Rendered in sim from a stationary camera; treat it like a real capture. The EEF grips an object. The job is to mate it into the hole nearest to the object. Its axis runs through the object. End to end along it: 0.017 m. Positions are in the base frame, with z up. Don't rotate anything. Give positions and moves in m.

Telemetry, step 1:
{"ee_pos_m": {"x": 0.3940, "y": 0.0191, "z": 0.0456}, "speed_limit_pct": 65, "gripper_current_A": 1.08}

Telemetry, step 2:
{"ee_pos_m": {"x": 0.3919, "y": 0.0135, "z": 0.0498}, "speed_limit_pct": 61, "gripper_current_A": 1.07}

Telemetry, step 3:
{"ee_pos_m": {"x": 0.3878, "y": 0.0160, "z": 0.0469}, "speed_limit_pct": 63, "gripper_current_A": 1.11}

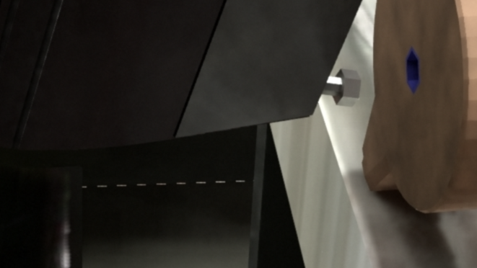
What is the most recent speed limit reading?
63%
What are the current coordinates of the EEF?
{"x": 0.3878, "y": 0.0160, "z": 0.0469}
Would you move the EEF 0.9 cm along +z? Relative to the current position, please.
{"x": 0.0000, "y": 0.0000, "z": 0.0090}
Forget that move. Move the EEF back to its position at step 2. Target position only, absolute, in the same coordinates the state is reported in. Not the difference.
{"x": 0.3919, "y": 0.0135, "z": 0.0498}
